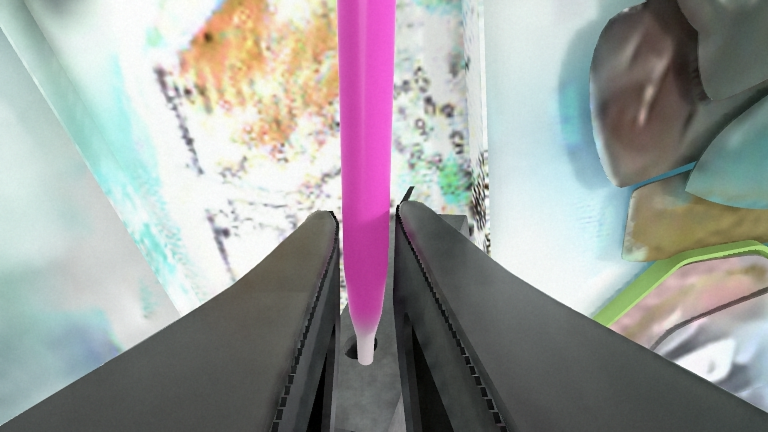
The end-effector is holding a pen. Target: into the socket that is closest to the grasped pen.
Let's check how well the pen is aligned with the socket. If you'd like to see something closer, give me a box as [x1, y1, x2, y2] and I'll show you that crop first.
[260, 212, 480, 432]
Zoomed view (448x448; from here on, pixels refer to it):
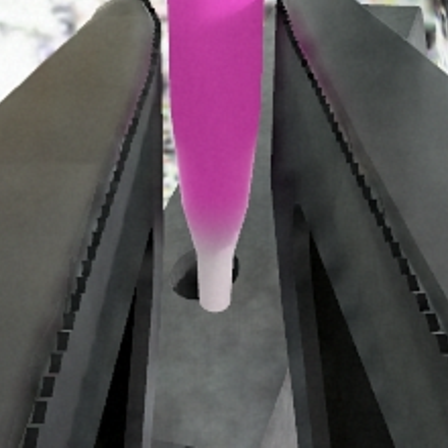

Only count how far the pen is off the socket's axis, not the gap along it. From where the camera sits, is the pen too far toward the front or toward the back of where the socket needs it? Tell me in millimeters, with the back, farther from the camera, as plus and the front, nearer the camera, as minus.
-7 mm

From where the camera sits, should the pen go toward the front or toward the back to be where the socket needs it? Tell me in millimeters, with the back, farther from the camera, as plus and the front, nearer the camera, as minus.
+7 mm

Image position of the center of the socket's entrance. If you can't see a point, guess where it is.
(204, 272)

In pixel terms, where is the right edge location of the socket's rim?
(238, 261)

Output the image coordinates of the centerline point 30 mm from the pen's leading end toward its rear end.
(215, 23)

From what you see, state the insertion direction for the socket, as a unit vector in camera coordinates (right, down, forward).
[0.18, 0.82, 0.54]

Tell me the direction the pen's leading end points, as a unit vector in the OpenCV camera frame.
[-0.02, 0.84, 0.54]

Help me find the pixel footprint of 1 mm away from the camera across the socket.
7.5

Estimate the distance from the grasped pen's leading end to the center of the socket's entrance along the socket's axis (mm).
3 mm

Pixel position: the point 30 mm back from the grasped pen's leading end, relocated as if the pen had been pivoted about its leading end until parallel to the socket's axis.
(135, 30)

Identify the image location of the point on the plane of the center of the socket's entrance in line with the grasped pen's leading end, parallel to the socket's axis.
(221, 322)
